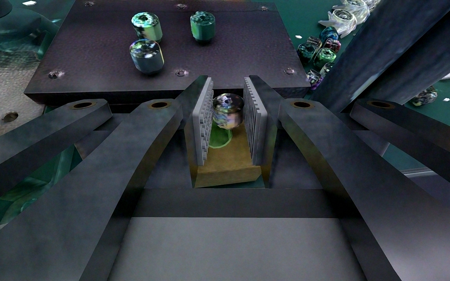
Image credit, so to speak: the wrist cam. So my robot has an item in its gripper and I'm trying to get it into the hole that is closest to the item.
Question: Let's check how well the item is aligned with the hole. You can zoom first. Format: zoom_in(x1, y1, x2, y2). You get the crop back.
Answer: zoom_in(180, 80, 280, 180)
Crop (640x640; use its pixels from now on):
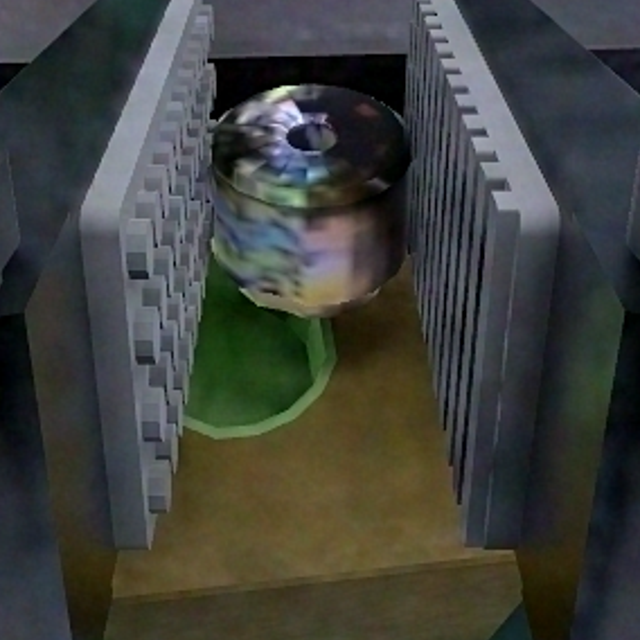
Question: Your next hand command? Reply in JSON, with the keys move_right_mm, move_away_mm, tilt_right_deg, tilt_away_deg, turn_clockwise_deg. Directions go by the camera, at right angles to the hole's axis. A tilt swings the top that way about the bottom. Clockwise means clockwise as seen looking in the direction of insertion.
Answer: {"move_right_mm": -8.0, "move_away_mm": -5.3, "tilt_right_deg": 6, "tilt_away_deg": -15, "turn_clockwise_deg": 0}
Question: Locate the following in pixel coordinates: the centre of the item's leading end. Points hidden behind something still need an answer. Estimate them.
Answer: [310, 277]
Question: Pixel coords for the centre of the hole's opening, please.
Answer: [223, 334]
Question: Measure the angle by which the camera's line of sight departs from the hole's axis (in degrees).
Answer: 30°
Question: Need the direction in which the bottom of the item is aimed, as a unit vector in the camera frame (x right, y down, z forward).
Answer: [0.01, 0.69, 0.73]
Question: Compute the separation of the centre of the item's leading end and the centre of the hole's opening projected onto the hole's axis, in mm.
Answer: 4.0 mm
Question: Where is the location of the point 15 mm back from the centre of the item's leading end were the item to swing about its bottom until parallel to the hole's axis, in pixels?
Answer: [325, 184]
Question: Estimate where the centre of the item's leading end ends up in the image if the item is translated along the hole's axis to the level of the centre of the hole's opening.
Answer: [306, 298]
